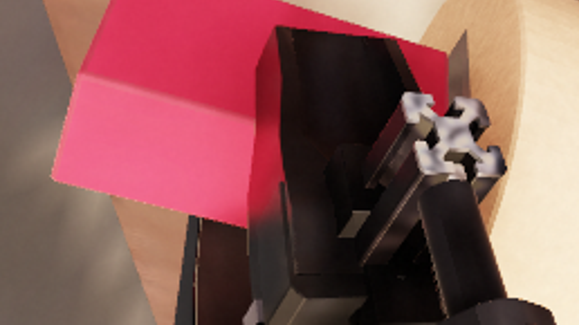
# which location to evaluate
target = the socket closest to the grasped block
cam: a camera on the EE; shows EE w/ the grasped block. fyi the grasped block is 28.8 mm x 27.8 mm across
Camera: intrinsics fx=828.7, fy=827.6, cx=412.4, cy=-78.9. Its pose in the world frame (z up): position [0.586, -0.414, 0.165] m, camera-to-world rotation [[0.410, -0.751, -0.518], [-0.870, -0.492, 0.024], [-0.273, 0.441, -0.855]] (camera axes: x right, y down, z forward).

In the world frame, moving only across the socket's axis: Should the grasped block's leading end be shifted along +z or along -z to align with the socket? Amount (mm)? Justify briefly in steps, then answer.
Move down in the image ≈ -1.5 mm, along [-0.68, -0.21, 0.70]
Move farther from the camera ≈ 7.7 mm, along [-0.73, 0.19, -0.65]
z: -1.5 × 0.7 + 7.7 × -0.65 = -6.1 mm
Answer: -z, 6.1 mm

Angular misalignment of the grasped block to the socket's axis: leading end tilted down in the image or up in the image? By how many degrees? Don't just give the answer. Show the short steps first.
Leading end at [418, 156]
50 mm back along its center line: [150, 81]
If it were straight, that would be at [153, 74]
The difference has a component of 7.8 px down in the image
At about 6.06 px/mm, that's 7.8 / 6.06 = 1.3 mm
Its back end leans asin(1.3 / 50) = 1° that way, so its leading end points up in the image
Answer: up, 1°

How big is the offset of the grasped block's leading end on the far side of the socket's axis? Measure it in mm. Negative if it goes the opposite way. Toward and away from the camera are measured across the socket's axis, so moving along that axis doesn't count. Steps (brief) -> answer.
Leading end at [418, 156], socket at [428, 151]
Gap along the axis ≈ 4.2 mm
Pushed straight in, it lands at [439, 163]
Its miss has a component of 13.4 px closer to the camera
Scale that way ≈ 1.73 px/mm
Offset = 13.4 / 1.73 = 7.7 mm
Answer: -7.7

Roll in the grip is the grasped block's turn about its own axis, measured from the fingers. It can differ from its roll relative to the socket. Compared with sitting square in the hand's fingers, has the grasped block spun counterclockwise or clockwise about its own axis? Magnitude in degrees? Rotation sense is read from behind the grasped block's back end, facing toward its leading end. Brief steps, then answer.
Across its leading end, its midline runs from [418, 223] to [419, 98]
Square in the fingers, that would run from [419, 222] to [418, 99]
So it's rolled about 2° clockwise
Answer: clockwise, 2°

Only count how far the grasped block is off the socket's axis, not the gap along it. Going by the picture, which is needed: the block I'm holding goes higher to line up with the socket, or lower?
higher

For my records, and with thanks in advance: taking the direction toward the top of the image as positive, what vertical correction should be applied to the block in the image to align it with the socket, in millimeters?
+1.5 mm

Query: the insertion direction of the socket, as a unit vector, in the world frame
[0.00, -0.96, -0.28]

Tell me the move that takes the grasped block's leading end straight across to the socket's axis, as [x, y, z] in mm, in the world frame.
[-4.7, 1.8, -6.1]

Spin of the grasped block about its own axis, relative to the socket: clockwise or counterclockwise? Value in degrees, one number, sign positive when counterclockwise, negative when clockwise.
-2

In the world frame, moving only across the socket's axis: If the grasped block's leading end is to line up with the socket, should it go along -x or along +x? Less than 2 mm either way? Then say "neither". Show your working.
Move down in the image ≈ -1.5 mm, along [-0.68, -0.21, 0.70]
Move farther from the camera ≈ 7.7 mm, along [-0.73, 0.19, -0.65]
x: -1.5 × -0.68 + 7.7 × -0.73 = -4.6 mm
Answer: -x

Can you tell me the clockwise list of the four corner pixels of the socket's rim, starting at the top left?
[460, 47], [465, 166], [395, 260], [400, 139]

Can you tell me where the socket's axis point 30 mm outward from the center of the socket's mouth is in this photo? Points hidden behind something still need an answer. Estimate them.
[283, 105]

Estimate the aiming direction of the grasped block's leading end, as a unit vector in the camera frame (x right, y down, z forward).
[0.92, 0.32, 0.23]
